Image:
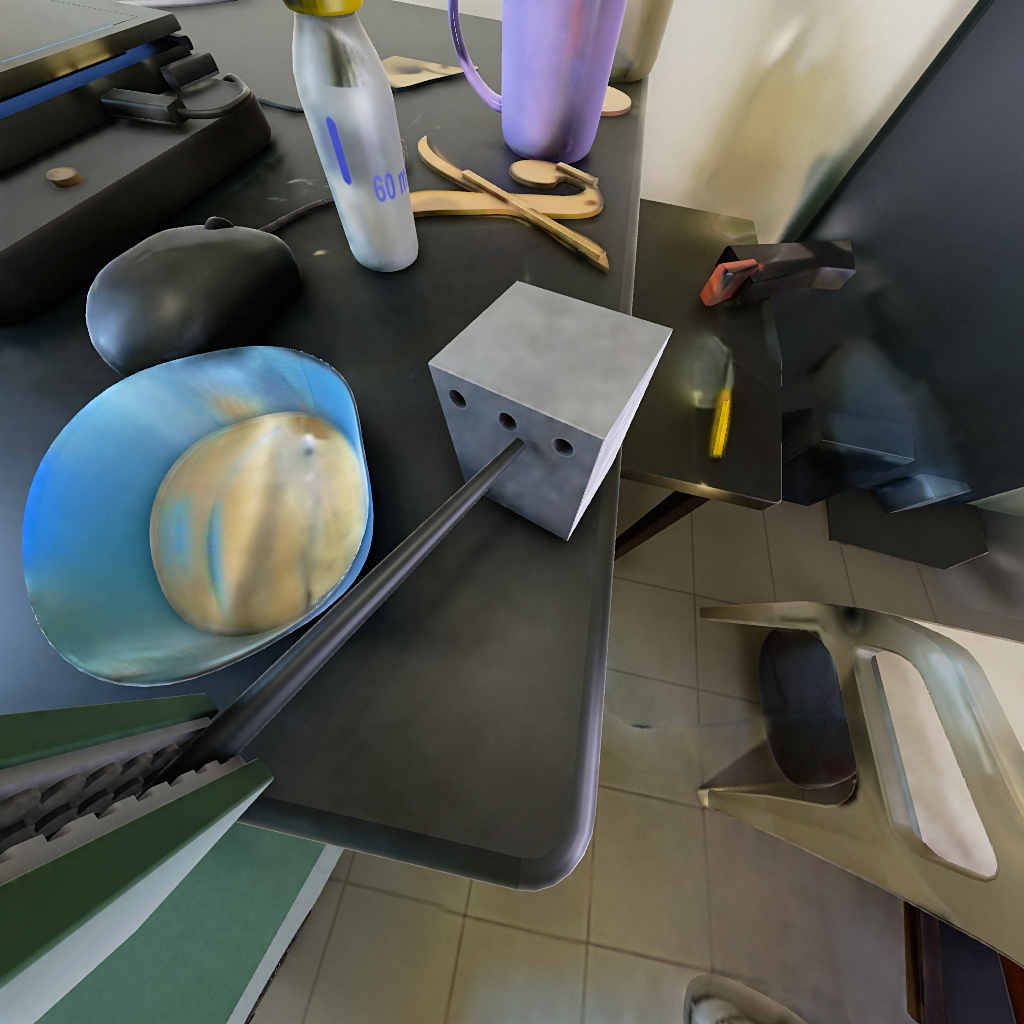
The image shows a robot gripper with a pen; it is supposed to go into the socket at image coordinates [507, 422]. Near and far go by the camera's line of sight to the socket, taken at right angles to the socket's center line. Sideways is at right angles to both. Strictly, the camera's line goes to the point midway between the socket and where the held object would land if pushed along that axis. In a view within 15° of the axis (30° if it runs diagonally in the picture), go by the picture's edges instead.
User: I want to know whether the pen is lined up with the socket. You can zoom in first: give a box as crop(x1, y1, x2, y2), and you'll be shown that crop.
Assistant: crop(450, 370, 600, 520)
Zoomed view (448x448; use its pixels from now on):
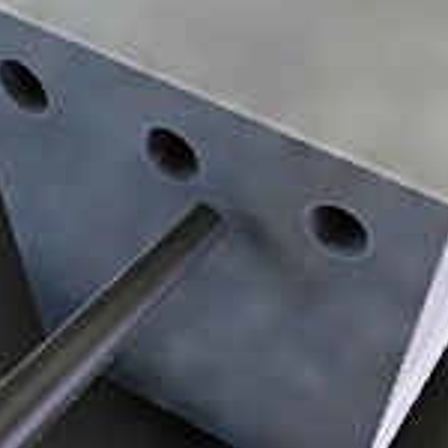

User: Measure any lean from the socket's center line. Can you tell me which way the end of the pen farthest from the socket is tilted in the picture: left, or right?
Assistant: Left

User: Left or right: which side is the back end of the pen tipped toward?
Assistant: Left

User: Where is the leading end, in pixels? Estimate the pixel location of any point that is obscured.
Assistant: [216, 213]

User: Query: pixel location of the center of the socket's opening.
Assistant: [171, 155]

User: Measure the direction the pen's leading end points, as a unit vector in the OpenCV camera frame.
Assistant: [0.63, -0.70, 0.34]

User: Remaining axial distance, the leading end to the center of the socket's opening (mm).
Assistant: 1 mm

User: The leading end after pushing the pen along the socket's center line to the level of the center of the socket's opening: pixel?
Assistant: [224, 203]

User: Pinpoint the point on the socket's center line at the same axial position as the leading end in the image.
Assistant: [163, 165]
